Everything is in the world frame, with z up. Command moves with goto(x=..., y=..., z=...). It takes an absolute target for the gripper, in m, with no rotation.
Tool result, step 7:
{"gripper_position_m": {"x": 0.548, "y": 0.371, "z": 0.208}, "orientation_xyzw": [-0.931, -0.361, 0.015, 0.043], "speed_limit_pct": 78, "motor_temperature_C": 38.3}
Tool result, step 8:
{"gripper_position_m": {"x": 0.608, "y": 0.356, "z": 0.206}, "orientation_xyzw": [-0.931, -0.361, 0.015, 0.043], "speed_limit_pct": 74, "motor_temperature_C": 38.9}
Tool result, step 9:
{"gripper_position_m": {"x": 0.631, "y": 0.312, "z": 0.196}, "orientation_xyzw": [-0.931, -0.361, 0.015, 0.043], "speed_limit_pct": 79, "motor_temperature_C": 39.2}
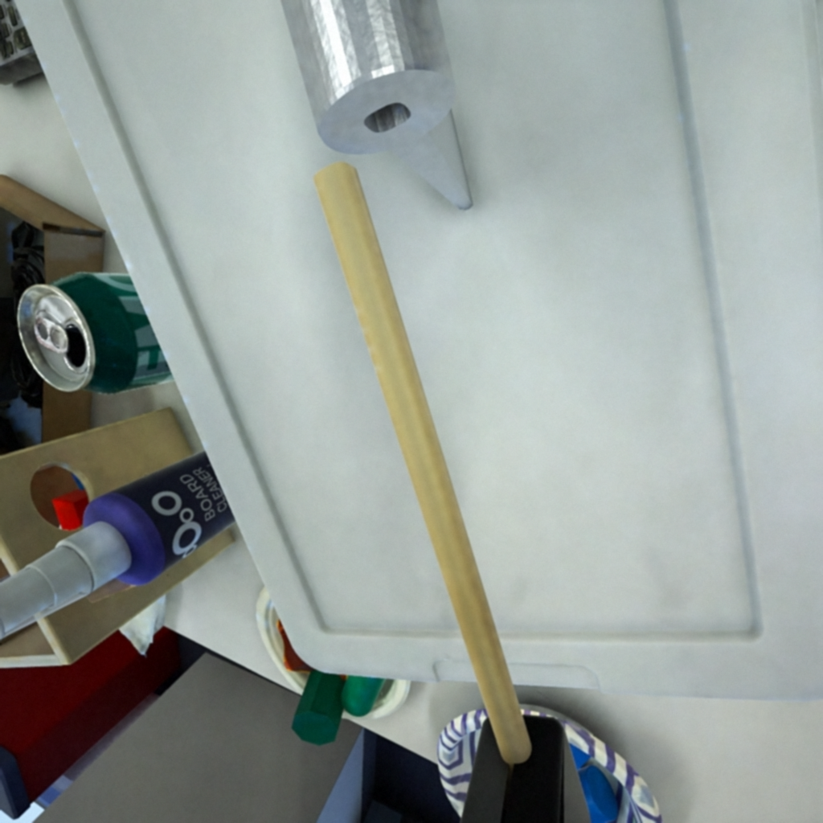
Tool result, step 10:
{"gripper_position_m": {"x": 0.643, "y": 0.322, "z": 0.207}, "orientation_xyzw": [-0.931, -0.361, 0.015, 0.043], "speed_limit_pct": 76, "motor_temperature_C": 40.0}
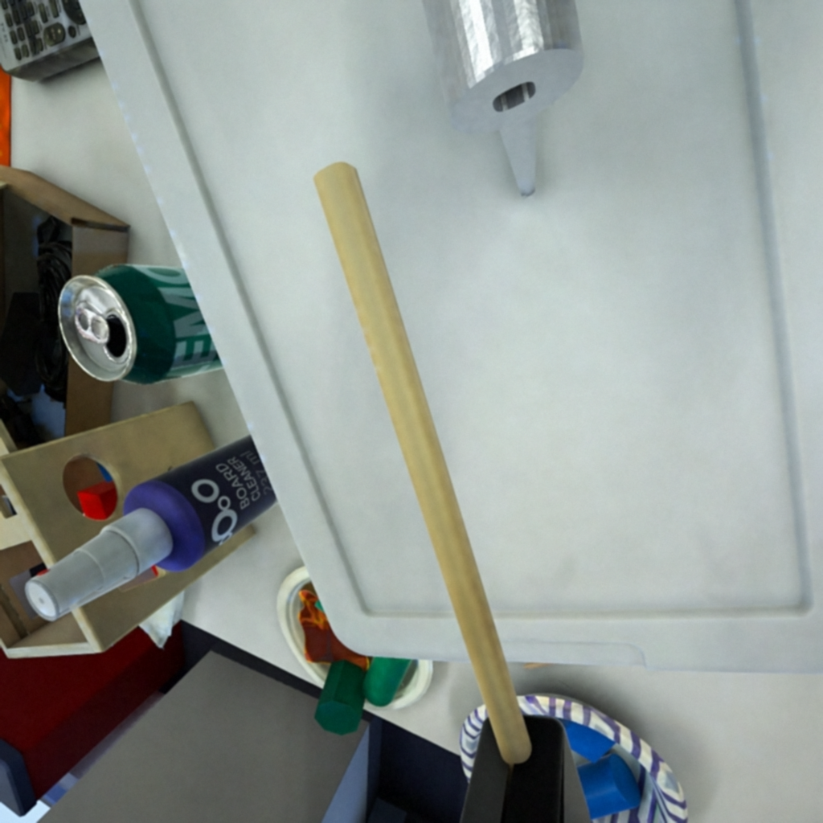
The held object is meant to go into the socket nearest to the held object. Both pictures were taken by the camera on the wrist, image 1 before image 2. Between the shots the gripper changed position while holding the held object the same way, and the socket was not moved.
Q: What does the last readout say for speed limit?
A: 76%
